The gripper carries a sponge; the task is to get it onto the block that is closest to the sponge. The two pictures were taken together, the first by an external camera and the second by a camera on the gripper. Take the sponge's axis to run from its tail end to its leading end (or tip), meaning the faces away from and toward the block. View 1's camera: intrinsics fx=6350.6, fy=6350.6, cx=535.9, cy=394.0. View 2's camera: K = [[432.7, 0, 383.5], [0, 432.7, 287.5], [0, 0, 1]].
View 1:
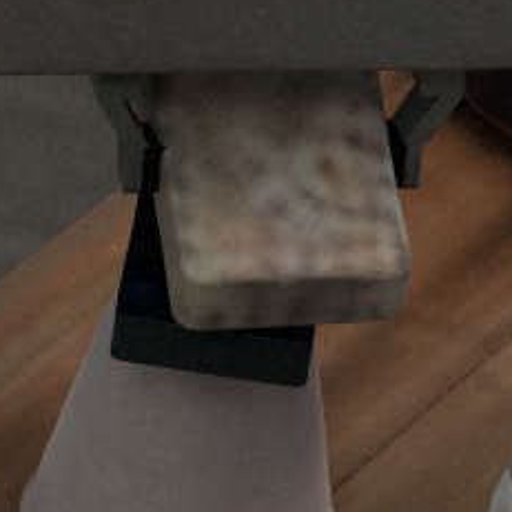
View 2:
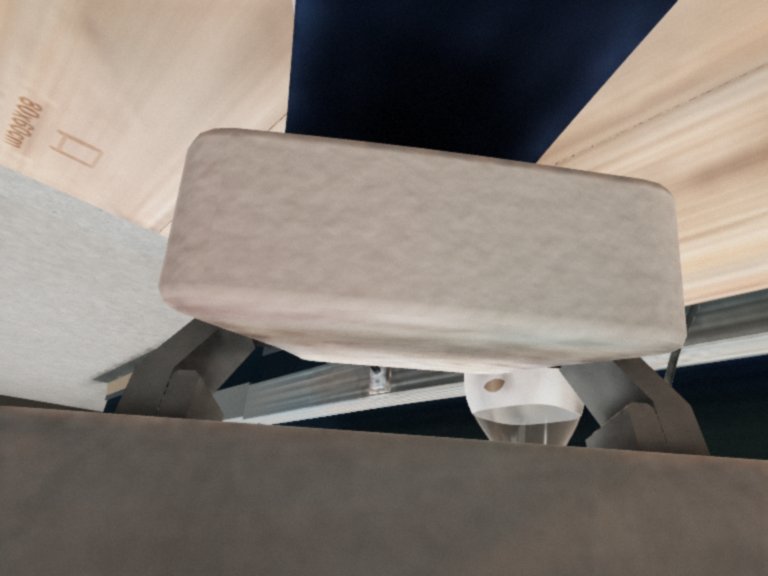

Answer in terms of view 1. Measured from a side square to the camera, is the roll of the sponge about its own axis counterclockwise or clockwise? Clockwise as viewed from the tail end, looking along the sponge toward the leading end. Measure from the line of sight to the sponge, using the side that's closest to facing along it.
Counterclockwise
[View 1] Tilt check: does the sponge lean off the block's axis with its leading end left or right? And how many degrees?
3 deg left
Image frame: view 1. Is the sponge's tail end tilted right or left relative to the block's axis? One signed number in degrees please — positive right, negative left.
3
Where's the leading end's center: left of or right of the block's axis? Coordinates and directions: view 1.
Right
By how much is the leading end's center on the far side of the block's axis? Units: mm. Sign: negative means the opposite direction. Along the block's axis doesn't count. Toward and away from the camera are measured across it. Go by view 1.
-15.0
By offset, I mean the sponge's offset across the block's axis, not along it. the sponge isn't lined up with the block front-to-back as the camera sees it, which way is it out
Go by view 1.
forward, toward the camera
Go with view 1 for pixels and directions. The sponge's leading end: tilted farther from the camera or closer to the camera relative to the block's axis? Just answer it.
Farther
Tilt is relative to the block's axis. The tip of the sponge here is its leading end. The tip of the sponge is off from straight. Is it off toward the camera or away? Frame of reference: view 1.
away
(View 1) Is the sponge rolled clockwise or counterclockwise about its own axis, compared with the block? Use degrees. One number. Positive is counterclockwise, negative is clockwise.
14
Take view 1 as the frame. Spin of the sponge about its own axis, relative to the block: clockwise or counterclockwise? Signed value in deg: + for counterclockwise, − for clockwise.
14
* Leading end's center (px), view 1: (264, 180)
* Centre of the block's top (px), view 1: (231, 186)
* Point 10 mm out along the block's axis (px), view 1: (235, 162)
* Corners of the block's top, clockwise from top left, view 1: (151, 56), (340, 82), (316, 323), (117, 296)
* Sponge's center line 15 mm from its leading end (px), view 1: (271, 151)
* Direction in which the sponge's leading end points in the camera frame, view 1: [-0.17, 0.59, 0.79]
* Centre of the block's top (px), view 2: (401, 170)
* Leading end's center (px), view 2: (416, 261)
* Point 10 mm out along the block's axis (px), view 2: (399, 202)
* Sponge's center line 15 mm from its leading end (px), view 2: (413, 316)
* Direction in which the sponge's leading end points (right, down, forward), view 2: [0.08, -0.97, 0.23]
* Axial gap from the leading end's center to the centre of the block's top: 15.9 mm
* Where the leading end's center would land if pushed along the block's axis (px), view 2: (417, 213)
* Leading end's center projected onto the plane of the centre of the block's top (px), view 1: (258, 219)
